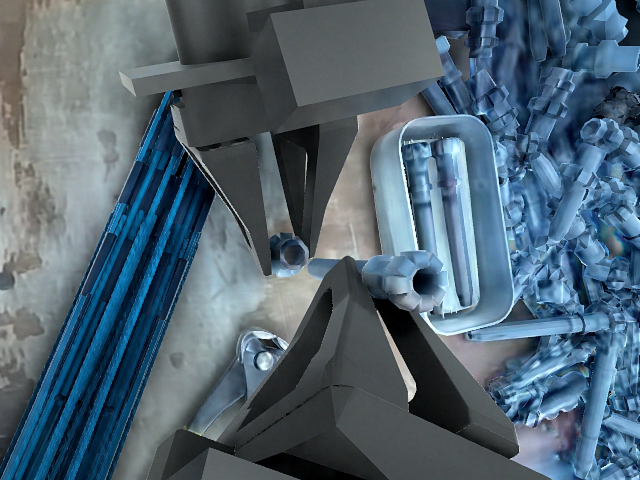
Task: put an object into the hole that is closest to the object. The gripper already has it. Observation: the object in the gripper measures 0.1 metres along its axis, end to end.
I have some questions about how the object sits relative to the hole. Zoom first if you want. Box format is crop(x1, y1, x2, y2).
crop(260, 210, 360, 310)
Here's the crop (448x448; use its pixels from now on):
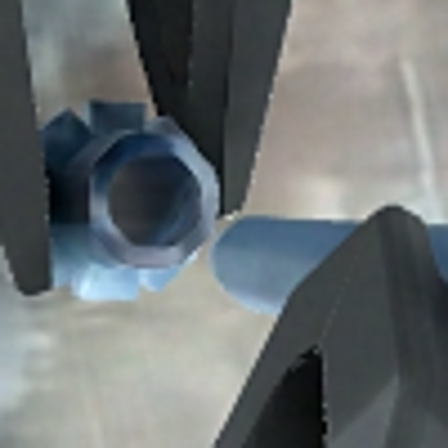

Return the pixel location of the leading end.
(237, 258)

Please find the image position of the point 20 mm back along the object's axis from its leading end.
(301, 265)

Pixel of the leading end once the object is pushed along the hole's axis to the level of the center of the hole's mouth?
(233, 257)

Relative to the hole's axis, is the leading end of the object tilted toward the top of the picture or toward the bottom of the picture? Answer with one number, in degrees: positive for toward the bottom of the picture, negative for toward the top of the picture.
-0.9

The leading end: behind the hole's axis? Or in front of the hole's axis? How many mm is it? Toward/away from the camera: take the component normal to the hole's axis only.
behind, 9.0 mm

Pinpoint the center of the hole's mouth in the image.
(154, 200)

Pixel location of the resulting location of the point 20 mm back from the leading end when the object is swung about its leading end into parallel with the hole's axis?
(302, 262)

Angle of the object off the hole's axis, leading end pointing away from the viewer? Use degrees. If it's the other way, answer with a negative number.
0.3

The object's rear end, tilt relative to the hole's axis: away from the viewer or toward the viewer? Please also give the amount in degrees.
toward, 0.3 degrees

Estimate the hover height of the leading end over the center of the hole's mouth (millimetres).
1.4 mm
